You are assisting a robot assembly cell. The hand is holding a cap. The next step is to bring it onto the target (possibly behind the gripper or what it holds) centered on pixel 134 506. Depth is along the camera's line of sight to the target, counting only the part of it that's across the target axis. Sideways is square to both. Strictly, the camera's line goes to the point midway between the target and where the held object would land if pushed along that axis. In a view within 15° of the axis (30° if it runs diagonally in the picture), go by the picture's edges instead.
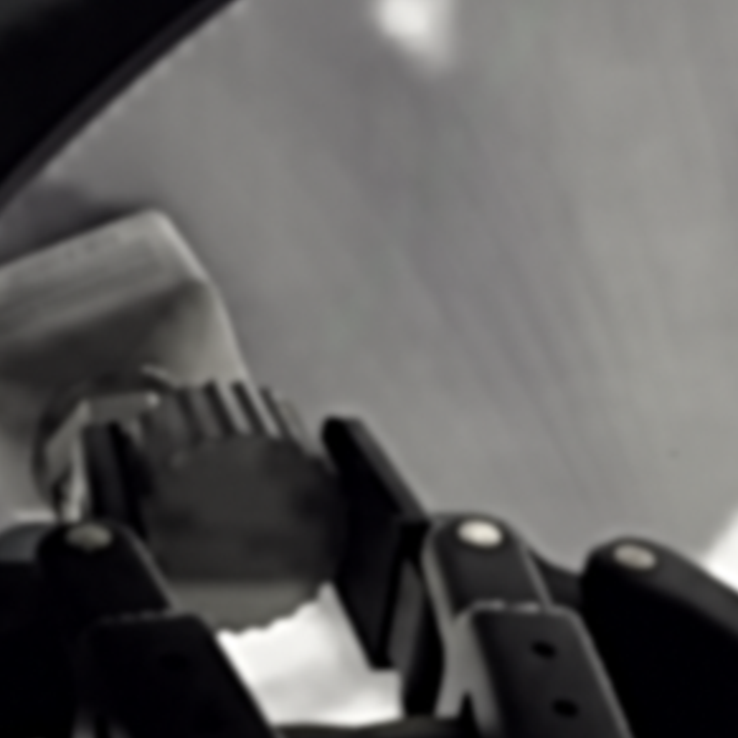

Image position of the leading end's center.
(216, 480)

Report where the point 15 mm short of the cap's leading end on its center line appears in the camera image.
(234, 528)

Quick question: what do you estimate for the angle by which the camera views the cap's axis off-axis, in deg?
28°

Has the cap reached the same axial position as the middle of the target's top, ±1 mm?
no

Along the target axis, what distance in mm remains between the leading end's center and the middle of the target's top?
9 mm

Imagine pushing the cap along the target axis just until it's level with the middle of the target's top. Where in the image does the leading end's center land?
(205, 456)

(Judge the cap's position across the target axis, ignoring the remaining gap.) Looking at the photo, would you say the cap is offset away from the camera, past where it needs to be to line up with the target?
No

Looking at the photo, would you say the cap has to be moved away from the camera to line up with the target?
Yes

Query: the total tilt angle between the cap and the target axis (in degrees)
1°
